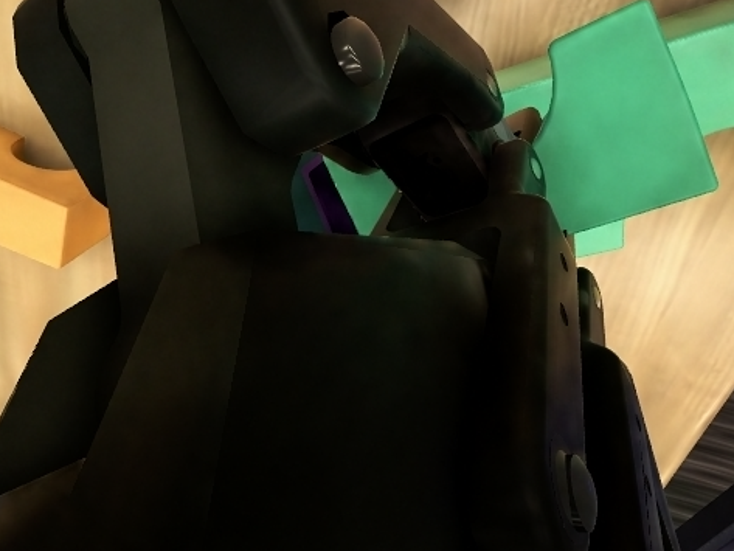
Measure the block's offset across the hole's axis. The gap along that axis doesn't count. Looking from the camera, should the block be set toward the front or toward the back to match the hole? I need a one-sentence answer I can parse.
It should be set toward the back.
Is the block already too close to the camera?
Yes
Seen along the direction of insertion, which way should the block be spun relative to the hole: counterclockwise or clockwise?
It should be spun counterclockwise.
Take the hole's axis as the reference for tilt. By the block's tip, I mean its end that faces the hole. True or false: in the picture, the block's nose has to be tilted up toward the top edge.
True
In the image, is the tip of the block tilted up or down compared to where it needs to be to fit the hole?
down
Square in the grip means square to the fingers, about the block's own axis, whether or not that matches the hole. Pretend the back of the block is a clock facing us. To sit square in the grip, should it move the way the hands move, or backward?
It should move backward, 10°.
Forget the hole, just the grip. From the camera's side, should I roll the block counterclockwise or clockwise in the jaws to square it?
counterclockwise
